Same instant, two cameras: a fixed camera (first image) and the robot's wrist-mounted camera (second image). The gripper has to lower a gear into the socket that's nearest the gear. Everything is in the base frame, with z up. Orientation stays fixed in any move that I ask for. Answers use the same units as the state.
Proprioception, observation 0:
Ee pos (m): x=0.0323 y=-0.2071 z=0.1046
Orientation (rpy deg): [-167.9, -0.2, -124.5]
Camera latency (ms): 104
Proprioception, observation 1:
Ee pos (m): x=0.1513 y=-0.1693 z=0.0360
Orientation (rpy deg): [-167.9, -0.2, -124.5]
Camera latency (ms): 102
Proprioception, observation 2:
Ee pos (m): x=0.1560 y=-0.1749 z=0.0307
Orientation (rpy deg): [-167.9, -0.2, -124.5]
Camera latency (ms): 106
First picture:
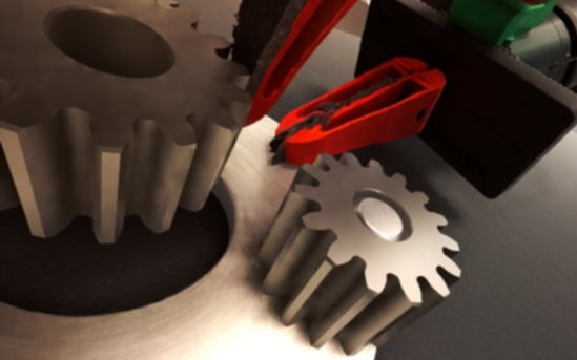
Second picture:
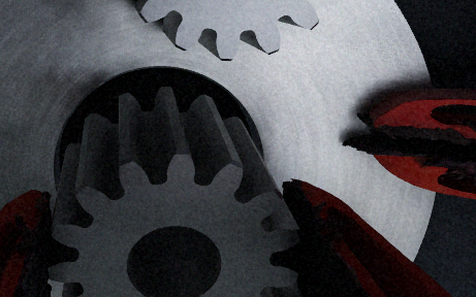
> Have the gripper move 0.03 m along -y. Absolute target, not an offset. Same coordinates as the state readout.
x=0.1560 y=-0.2049 z=0.0307
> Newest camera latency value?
106 ms
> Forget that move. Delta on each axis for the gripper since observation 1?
x=0.0047 y=-0.0056 z=-0.0053
